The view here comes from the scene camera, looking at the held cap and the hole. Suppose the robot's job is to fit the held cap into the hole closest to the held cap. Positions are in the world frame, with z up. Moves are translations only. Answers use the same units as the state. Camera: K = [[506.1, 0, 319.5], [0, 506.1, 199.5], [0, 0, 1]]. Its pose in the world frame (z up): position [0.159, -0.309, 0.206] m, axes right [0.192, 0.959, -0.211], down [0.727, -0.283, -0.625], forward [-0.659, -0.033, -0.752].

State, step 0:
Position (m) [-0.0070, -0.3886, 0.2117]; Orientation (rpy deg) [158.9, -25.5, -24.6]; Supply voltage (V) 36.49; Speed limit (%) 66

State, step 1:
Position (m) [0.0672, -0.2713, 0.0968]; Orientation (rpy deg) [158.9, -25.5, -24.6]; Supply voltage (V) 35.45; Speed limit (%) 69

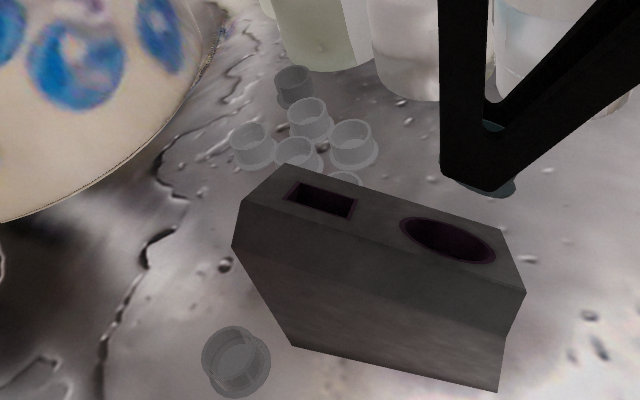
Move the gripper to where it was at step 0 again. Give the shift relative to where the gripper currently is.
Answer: [-0.0742, -0.1173, 0.1149]
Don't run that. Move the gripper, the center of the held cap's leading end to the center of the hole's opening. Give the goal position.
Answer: [0.0799, -0.2843, 0.0894]
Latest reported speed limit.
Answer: 69%
